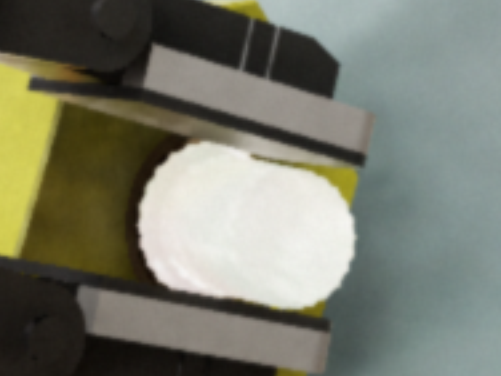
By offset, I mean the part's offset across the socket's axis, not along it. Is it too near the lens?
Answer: Yes

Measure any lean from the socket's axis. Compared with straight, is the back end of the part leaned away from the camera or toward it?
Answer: Toward the camera

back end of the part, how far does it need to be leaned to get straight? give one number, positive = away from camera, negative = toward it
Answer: +11°

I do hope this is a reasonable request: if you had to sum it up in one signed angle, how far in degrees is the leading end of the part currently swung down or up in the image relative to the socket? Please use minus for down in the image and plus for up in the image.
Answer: +3°
